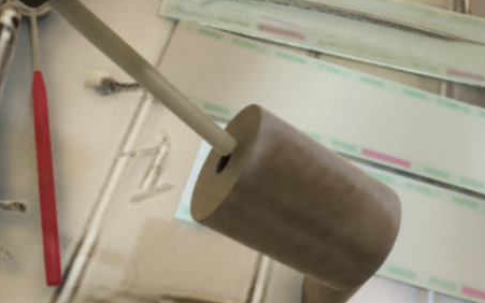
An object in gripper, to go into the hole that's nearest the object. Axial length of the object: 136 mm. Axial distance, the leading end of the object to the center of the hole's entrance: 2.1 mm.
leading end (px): (230, 149)
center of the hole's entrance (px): (223, 161)
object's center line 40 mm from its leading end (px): (102, 36)
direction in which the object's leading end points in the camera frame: [0.69, 0.58, 0.44]
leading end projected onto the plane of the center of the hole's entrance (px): (237, 152)
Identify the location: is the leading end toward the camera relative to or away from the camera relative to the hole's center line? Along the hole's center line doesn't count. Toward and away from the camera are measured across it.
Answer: toward
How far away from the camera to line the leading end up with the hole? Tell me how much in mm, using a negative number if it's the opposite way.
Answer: 7.2
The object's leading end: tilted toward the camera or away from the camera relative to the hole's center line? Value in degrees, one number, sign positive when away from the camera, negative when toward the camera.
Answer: 1.4
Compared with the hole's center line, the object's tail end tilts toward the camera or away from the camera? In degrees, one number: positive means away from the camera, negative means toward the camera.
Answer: -1.4
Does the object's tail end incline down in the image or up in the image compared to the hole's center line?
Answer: up
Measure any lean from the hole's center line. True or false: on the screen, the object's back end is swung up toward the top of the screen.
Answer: True
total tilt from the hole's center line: 11.2 degrees
